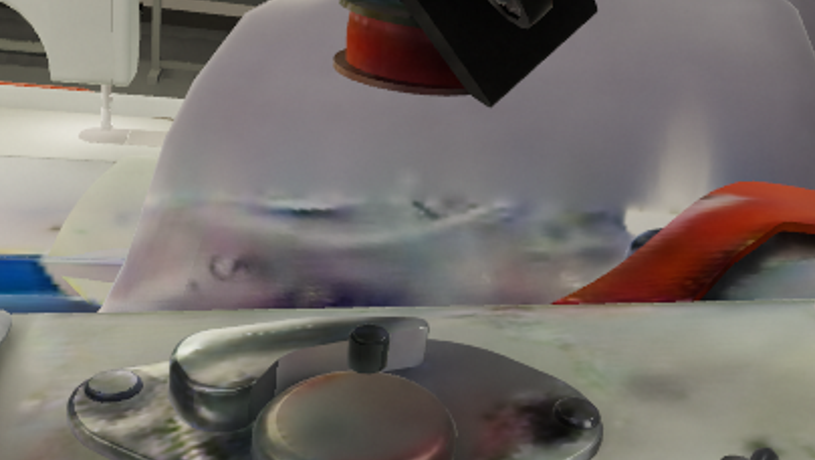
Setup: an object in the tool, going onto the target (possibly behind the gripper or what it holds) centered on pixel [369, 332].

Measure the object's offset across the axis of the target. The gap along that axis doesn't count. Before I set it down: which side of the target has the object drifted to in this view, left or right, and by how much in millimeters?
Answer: Right, 2.1 millimeters

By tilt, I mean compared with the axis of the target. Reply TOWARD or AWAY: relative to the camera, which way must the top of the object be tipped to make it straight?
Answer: AWAY

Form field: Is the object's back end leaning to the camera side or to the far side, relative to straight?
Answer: The back end leans 4° to the camera side.

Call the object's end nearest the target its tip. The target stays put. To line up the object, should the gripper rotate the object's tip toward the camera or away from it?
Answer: Rotate the tip 4° toward the camera.

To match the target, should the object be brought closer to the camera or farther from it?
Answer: Closer

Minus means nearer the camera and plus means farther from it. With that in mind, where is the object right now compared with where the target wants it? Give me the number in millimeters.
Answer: +8.4 mm
